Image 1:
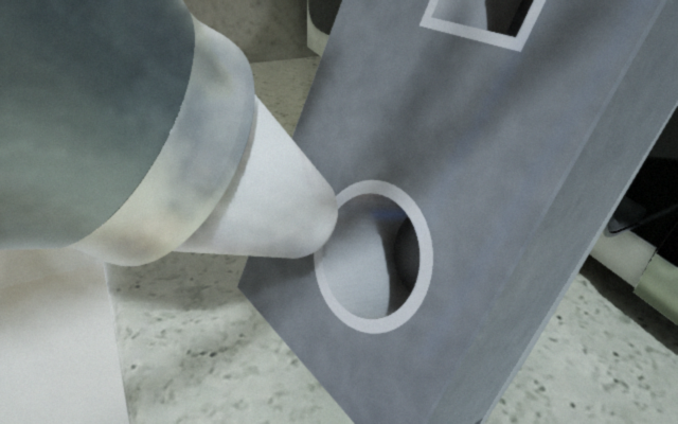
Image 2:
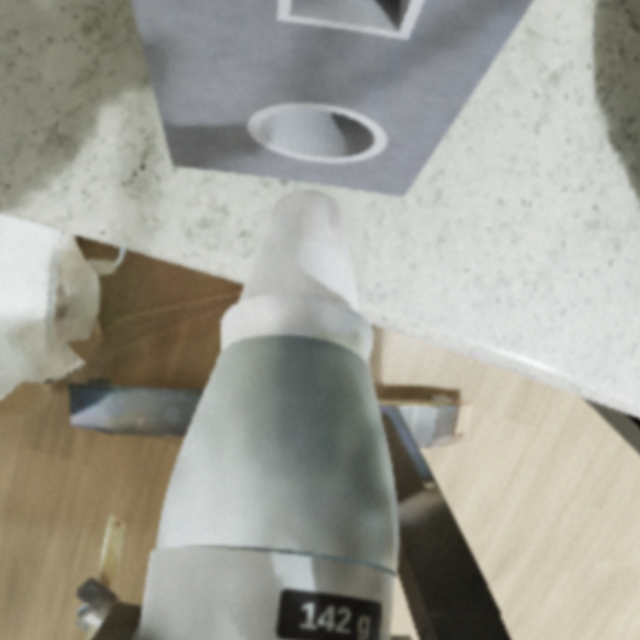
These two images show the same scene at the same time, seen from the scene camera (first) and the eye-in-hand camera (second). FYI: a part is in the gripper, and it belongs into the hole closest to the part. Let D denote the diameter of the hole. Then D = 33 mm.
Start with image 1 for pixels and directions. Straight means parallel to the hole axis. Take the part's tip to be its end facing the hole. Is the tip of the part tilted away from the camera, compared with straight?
Yes
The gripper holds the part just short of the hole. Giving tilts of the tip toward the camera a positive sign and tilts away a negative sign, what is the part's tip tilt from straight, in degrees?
-9.0°
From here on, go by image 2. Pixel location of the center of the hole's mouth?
(317, 135)
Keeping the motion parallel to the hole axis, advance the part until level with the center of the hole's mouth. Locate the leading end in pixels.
(317, 121)
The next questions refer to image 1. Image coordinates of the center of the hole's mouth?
(366, 255)
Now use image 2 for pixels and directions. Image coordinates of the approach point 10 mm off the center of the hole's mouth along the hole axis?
(313, 166)
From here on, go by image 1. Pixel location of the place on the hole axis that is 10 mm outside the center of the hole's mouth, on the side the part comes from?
(341, 256)
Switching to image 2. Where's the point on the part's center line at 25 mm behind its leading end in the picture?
(301, 285)
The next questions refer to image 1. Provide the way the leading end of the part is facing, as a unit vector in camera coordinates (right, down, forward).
[0.53, 0.31, 0.79]
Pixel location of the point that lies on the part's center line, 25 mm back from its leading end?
(225, 178)
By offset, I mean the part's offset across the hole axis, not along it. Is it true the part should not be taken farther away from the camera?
No
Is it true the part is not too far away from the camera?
Yes
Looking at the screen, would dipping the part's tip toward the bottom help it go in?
No
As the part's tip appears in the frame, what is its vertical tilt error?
Tip tilted down
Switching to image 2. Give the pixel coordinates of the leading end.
(308, 204)
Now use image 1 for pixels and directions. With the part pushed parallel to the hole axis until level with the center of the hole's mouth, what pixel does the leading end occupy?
(377, 224)
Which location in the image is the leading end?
(309, 220)
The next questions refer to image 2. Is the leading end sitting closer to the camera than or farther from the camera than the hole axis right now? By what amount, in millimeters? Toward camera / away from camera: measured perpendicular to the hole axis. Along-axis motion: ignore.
8.9 mm closer
